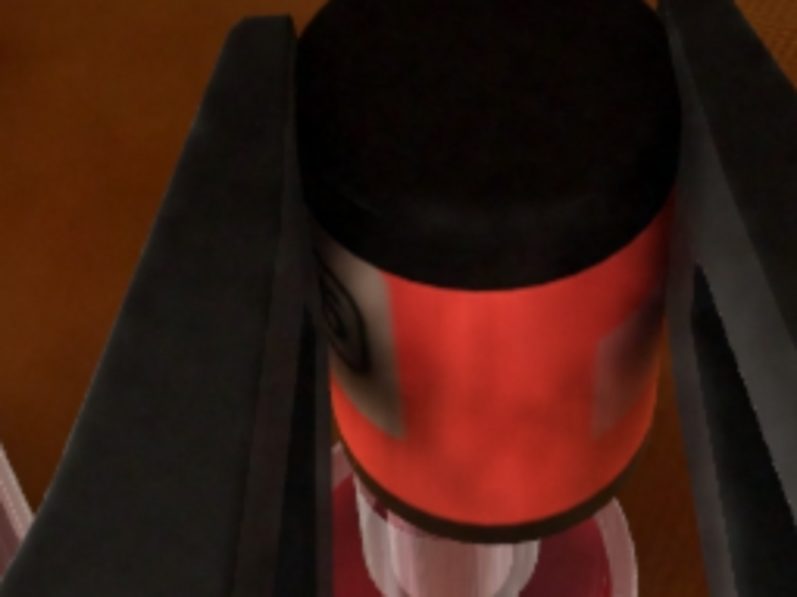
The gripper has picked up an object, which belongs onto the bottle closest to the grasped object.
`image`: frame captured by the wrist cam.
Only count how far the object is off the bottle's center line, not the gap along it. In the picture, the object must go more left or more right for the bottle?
More left
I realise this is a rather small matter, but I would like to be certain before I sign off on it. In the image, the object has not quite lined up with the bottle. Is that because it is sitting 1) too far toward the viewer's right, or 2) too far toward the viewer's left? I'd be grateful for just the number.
1
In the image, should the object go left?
Yes
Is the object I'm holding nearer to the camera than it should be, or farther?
It's farther than it should be.
